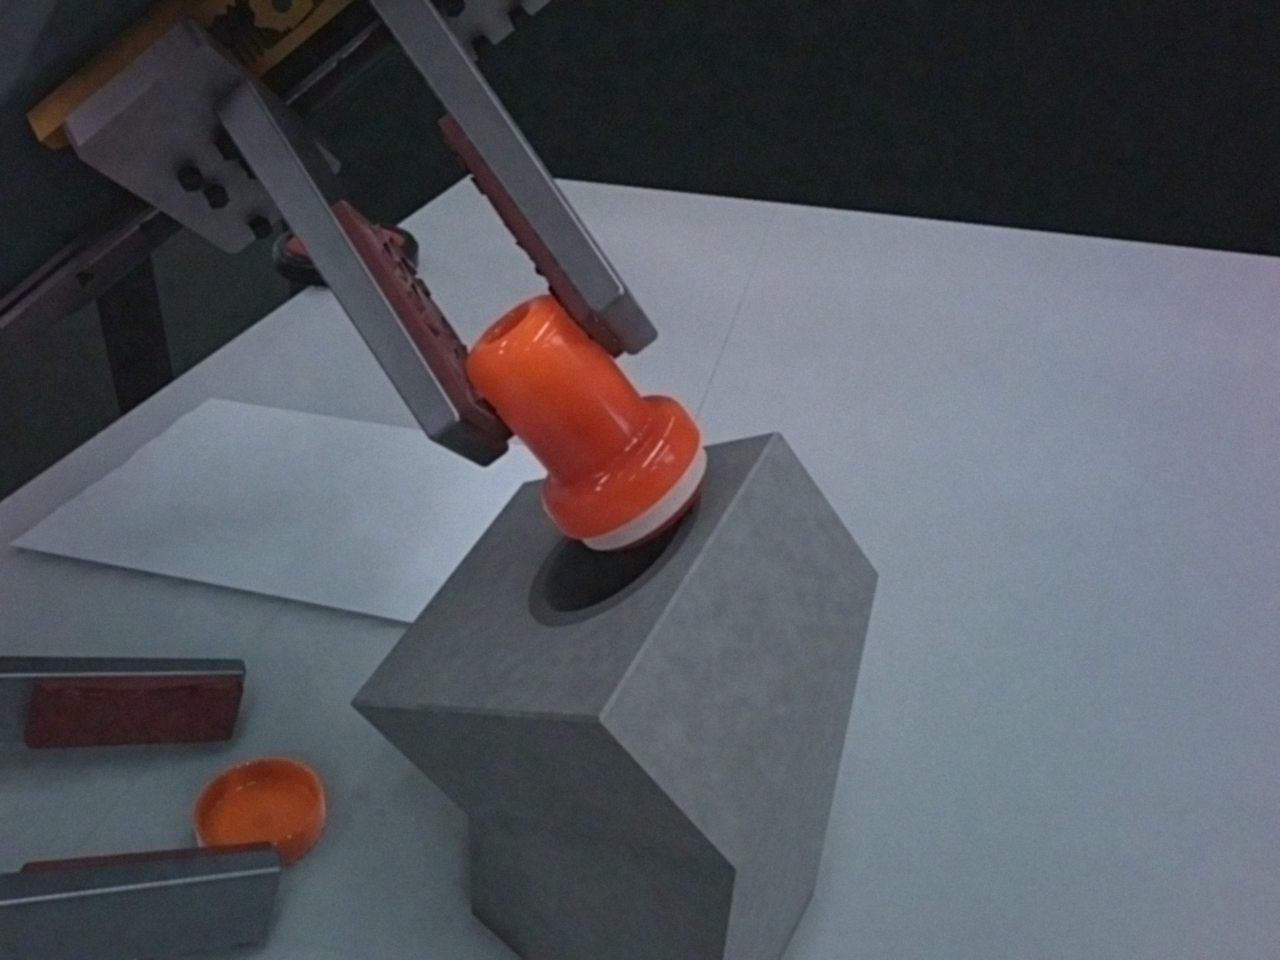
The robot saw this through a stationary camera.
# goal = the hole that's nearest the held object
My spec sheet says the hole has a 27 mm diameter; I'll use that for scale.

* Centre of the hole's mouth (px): [612, 547]
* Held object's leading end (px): [650, 503]
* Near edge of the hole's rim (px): [636, 580]
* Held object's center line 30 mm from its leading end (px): [529, 354]
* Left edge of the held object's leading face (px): [594, 549]
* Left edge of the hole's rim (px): [544, 601]
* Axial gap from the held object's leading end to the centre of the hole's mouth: 3 mm
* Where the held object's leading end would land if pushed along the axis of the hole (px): [661, 517]
